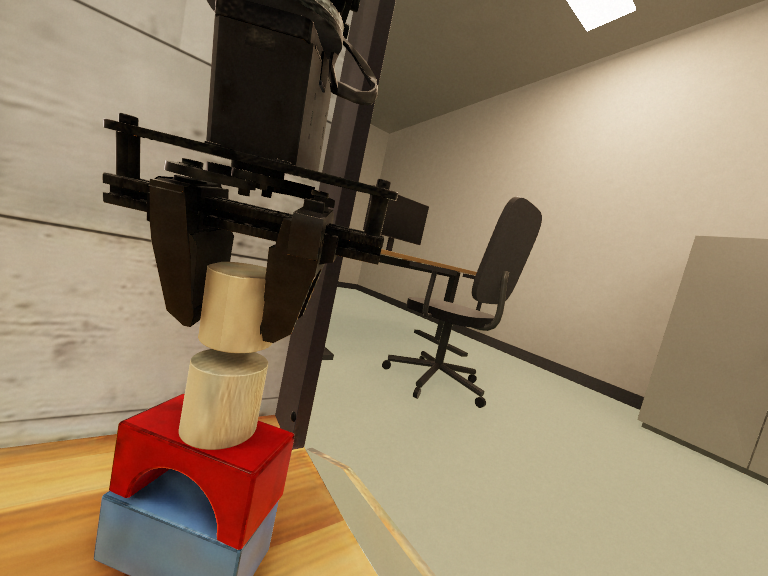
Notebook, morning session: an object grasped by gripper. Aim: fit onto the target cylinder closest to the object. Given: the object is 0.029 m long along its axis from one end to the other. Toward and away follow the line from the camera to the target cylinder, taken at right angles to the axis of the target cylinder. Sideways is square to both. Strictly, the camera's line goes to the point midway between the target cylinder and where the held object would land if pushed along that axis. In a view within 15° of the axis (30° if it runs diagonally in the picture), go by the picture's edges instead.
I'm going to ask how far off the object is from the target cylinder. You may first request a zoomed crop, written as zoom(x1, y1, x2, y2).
zoom(100, 240, 290, 430)
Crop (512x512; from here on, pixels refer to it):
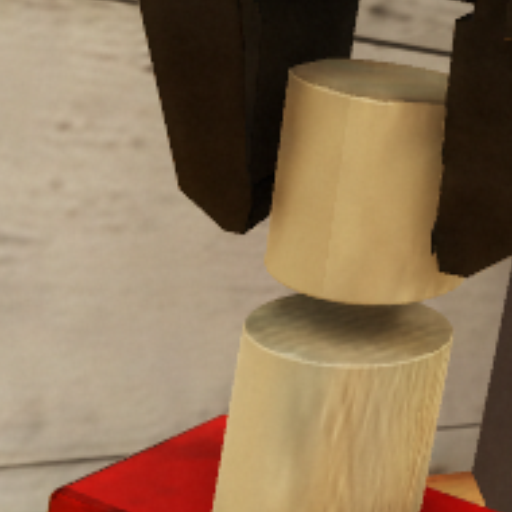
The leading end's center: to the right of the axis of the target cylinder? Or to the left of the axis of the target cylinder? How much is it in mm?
0.9 mm right
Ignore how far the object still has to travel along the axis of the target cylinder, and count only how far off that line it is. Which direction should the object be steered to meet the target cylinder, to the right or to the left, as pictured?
It should be steered to the left.
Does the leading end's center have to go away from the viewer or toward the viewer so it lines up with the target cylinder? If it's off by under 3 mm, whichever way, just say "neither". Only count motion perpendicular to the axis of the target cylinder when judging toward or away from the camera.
Toward
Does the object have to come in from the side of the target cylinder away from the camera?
Yes
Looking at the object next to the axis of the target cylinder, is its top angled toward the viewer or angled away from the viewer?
Toward
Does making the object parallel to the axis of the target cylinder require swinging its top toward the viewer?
No
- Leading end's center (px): (371, 265)
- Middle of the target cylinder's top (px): (354, 322)
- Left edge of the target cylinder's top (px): (244, 316)
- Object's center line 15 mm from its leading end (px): (385, 173)
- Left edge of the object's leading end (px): (265, 258)
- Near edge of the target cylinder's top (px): (347, 364)
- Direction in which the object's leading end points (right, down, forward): [-0.23, 0.96, 0.18]
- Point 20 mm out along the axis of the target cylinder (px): (377, 193)
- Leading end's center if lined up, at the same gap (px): (362, 276)
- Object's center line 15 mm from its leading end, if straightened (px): (387, 171)
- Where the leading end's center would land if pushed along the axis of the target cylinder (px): (363, 310)
